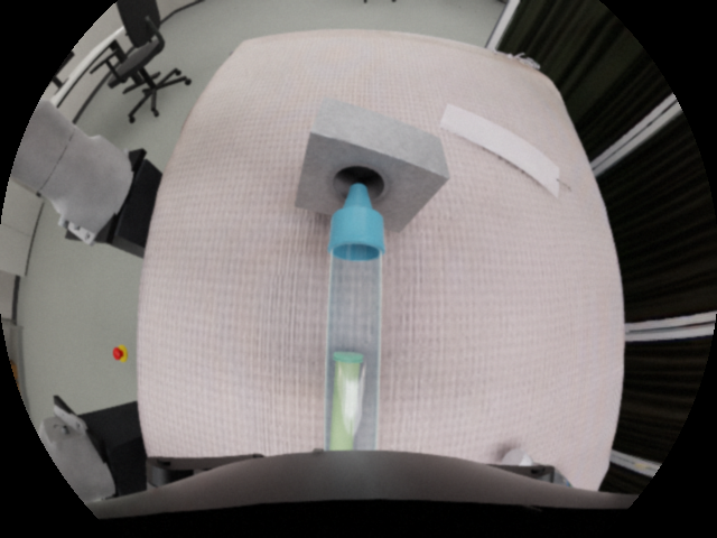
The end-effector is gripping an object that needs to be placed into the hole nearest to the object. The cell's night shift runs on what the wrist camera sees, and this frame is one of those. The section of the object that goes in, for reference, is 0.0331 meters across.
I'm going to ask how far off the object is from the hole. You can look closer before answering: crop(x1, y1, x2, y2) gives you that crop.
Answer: crop(280, 140, 500, 360)
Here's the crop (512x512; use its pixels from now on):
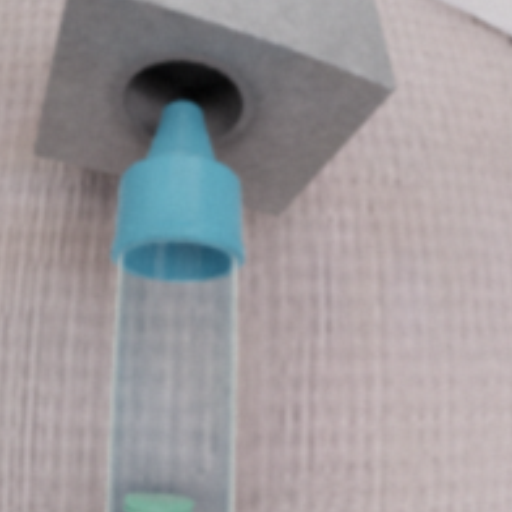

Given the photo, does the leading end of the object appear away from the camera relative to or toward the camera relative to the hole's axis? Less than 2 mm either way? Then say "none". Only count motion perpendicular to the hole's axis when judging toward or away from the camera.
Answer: none

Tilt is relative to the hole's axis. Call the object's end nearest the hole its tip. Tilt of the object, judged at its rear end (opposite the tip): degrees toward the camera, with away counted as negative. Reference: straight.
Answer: -8°

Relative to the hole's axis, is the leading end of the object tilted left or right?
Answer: left

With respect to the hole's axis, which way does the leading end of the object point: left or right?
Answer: left

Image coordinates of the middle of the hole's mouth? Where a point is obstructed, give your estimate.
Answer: [182, 104]

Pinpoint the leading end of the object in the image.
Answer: [182, 110]

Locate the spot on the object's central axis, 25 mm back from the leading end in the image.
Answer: [180, 184]

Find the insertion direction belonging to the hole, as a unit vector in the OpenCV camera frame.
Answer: [0.07, -0.91, 0.42]

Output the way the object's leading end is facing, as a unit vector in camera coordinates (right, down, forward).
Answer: [0.03, -0.96, 0.28]

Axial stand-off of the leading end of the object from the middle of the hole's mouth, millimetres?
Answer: 1.7 mm

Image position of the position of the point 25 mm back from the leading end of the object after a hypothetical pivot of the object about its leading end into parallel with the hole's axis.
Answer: [176, 177]

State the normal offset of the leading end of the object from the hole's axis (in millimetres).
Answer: 0.5 mm
